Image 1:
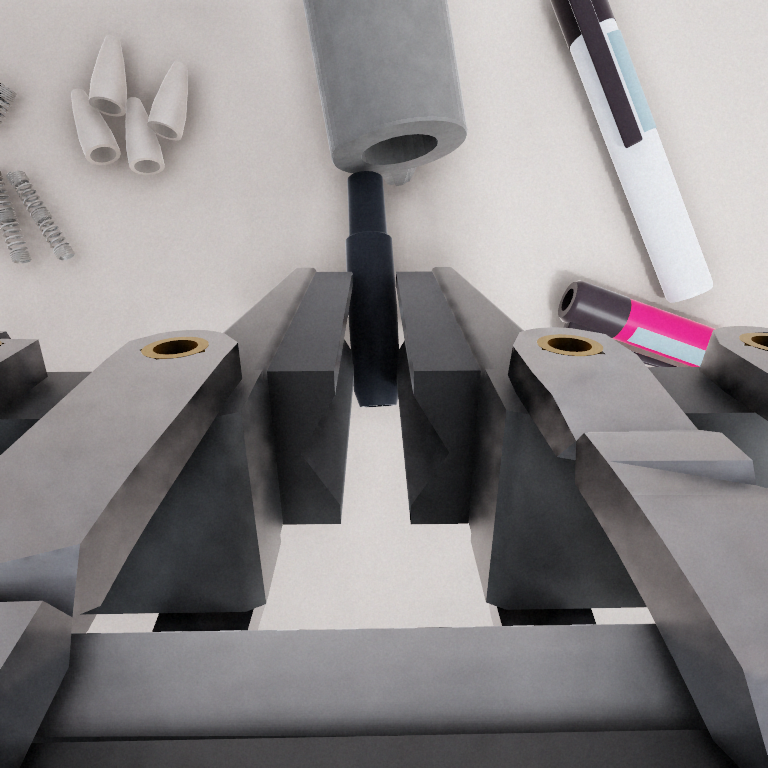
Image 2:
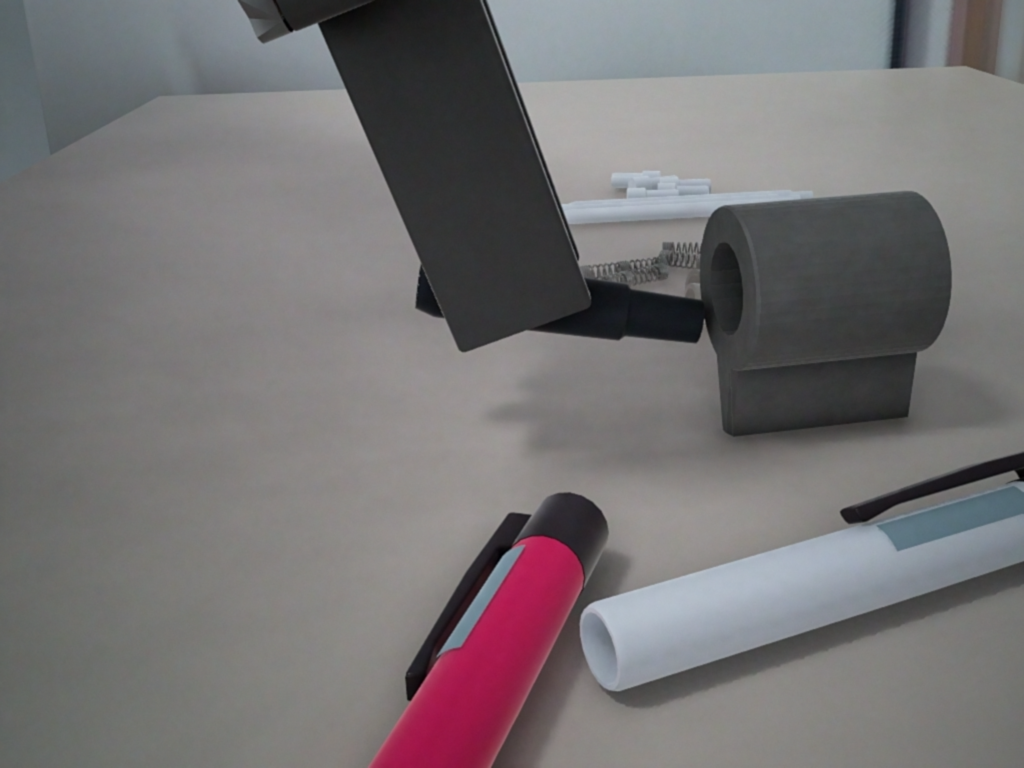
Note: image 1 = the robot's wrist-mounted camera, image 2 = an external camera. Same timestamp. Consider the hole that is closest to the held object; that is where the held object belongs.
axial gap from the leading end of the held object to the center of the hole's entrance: 2.2 mm

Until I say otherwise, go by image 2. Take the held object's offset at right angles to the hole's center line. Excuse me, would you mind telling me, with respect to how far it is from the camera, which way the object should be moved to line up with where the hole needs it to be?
Nearer the camera

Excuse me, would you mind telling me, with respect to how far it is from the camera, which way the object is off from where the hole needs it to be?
Too far from the camera
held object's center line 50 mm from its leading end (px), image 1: (378, 403)
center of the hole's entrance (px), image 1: (399, 150)
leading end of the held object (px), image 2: (698, 321)
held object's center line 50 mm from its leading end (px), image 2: (420, 285)
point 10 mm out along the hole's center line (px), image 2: (670, 293)
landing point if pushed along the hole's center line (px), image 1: (363, 169)
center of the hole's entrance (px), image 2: (726, 288)

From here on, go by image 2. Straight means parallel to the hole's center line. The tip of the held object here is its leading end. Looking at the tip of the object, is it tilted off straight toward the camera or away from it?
Toward

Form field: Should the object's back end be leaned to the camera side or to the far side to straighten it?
The back end should be leaned 3° to the camera side.
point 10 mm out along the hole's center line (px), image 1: (407, 199)
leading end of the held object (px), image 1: (365, 179)
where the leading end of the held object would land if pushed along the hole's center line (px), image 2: (709, 320)
